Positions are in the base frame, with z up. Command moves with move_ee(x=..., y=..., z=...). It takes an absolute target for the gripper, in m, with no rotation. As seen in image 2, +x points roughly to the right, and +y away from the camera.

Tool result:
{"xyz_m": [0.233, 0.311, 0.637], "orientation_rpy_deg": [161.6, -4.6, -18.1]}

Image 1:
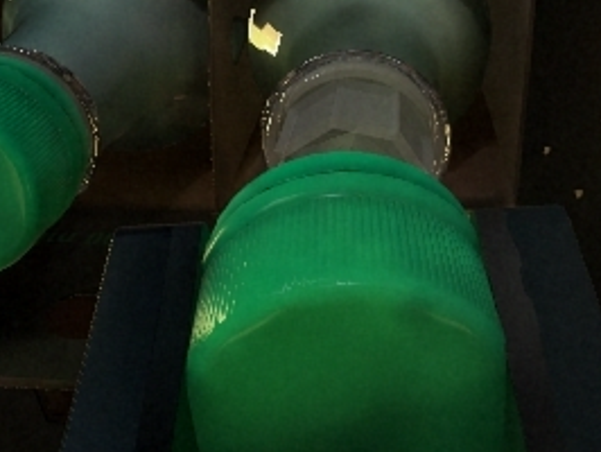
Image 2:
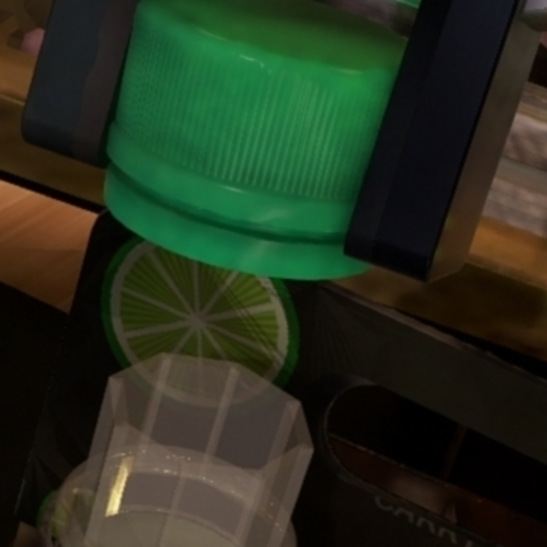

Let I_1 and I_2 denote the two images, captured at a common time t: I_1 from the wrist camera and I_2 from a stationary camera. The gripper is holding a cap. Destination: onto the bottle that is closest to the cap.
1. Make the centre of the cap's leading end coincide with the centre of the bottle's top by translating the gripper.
move_ee(x=0.235, y=0.315, z=0.614)
